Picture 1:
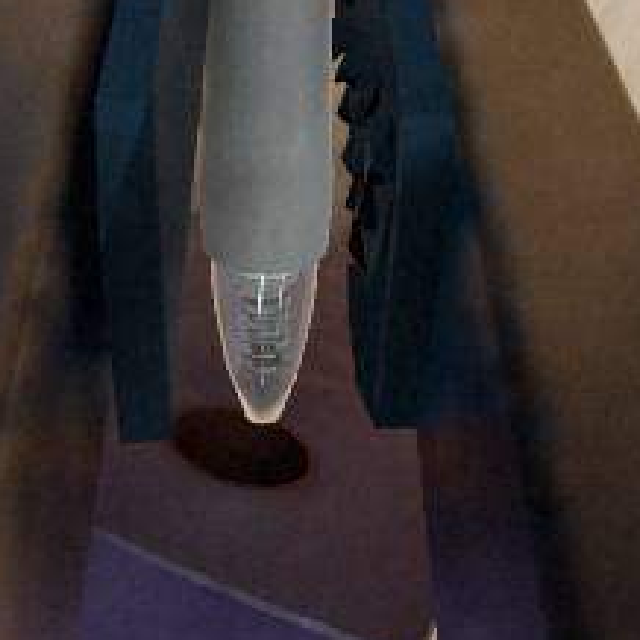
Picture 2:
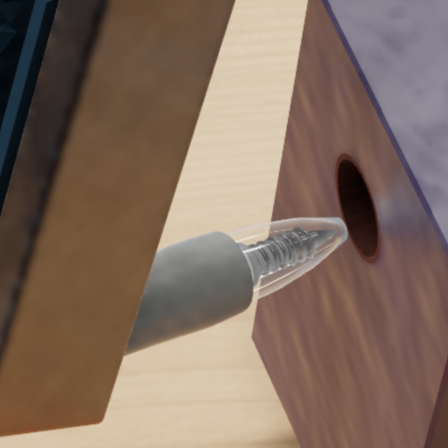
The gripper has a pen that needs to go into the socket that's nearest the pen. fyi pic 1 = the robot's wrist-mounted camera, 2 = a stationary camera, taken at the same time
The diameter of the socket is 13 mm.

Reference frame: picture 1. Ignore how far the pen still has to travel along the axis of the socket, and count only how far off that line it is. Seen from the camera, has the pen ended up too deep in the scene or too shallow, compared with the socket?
Too deep

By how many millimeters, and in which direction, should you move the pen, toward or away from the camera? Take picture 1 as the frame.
4.1 mm toward the camera

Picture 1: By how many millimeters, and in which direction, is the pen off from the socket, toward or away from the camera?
4.1 mm away from the camera

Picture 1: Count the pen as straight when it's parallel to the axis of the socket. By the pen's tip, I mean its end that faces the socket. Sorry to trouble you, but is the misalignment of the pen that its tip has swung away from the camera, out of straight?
Yes

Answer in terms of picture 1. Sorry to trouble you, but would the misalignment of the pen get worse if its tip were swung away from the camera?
Yes

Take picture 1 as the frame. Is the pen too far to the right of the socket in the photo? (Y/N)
Y

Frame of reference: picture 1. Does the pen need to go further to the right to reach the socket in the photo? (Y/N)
N

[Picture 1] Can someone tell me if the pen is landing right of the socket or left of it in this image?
It's landing right of it.

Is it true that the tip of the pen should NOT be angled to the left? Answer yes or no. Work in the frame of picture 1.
no

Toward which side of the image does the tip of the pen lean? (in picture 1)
Right

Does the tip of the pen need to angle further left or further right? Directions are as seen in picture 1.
Further left
